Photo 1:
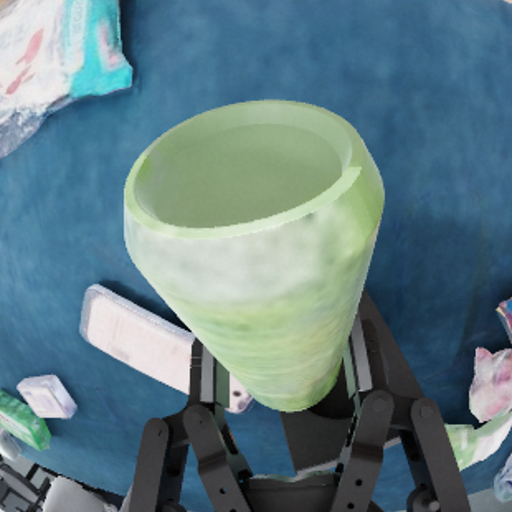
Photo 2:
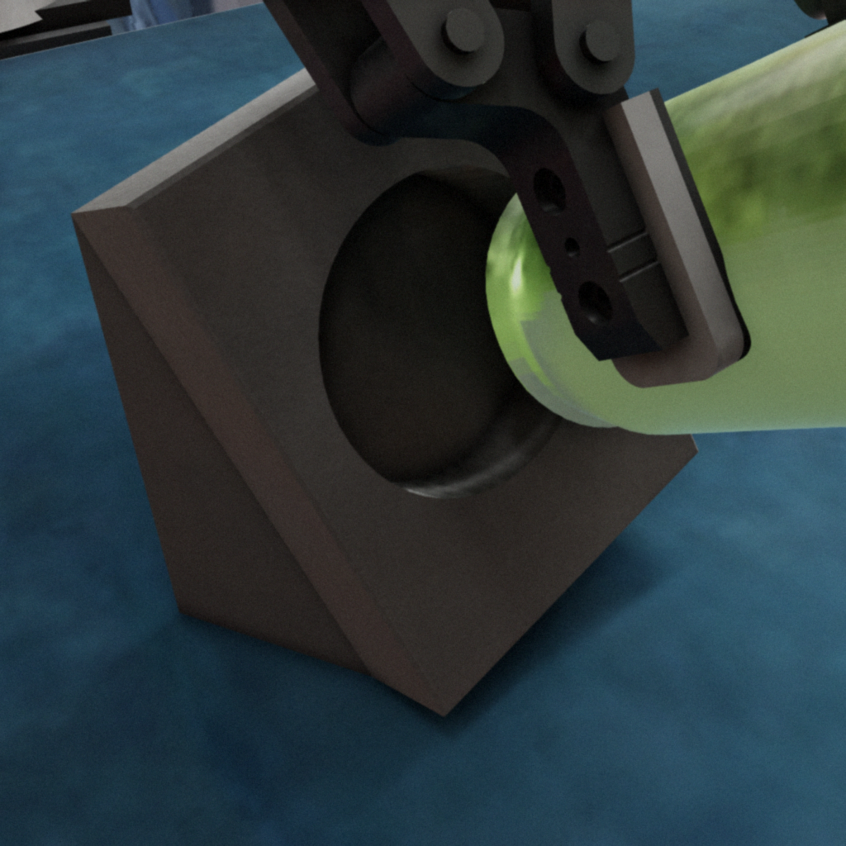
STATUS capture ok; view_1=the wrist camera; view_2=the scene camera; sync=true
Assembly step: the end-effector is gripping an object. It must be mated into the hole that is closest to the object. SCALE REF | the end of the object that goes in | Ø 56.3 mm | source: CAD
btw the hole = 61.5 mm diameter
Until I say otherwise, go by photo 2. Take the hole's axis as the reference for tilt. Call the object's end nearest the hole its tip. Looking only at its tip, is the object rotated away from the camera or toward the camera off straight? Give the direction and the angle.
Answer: Away from the camera, 8°
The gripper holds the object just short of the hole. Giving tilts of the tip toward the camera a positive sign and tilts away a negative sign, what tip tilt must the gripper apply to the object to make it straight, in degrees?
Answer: +8°
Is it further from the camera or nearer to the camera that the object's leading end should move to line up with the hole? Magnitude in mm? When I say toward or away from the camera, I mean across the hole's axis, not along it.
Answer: Nearer, 27.7 mm
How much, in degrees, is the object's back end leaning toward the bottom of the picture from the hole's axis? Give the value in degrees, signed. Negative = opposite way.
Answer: -8
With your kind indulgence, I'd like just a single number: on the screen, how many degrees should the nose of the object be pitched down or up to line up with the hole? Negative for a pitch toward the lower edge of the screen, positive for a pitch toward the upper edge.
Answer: +8°
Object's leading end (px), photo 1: [291, 369]
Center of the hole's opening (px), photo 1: [339, 372]
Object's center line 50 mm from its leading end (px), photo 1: [284, 339]
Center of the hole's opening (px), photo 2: [463, 335]
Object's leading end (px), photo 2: [600, 292]
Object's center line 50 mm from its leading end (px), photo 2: [800, 246]
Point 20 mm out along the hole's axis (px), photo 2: [535, 340]
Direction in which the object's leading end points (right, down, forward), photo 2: [-0.46, 0.03, 0.89]
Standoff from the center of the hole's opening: 7.1 mm
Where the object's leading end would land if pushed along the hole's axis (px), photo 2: [575, 291]
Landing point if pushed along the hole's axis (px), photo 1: [292, 374]
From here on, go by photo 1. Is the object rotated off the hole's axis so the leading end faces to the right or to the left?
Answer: Left
